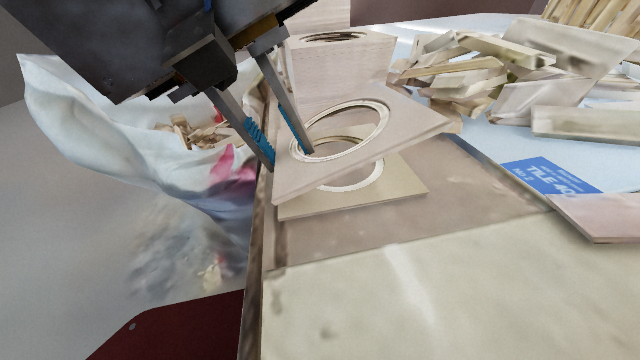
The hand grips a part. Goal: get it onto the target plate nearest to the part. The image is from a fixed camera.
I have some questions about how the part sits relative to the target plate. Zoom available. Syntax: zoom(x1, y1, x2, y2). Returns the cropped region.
zoom(170, 0, 450, 280)
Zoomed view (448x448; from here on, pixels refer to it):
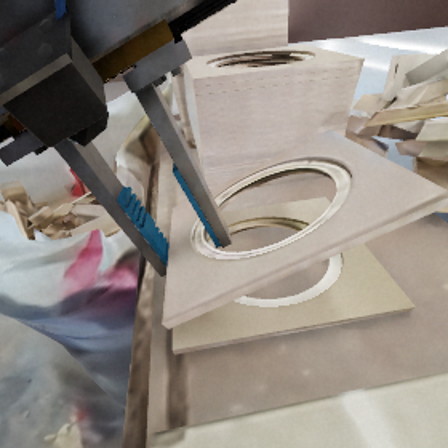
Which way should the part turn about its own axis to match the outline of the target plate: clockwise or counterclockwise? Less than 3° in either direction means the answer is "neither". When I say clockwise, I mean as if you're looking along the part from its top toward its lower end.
neither
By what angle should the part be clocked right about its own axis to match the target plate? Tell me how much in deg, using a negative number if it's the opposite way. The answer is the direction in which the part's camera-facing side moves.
-0.2
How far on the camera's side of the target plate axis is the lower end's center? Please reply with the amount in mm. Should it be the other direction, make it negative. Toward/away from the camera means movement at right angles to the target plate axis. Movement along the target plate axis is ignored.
1
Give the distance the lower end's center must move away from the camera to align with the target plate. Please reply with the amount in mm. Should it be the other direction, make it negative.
1
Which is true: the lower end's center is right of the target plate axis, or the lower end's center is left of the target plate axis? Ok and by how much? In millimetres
0 mm
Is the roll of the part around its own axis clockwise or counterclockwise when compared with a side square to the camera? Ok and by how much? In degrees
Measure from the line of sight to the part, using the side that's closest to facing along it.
Counterclockwise, 2.8°
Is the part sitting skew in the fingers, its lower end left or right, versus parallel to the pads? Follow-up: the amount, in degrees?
Hard to tell from this view: somewhere between 6.0° left and 37.0° right. I'd look again from closer, or from another side.
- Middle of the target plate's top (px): (268, 253)
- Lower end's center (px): (267, 210)
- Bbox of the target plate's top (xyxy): [171, 196, 416, 351]
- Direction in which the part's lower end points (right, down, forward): [0.40, 0.69, 0.60]
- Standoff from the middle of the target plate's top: 32 mm
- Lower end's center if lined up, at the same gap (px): (267, 209)
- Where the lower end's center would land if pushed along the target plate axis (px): (267, 254)
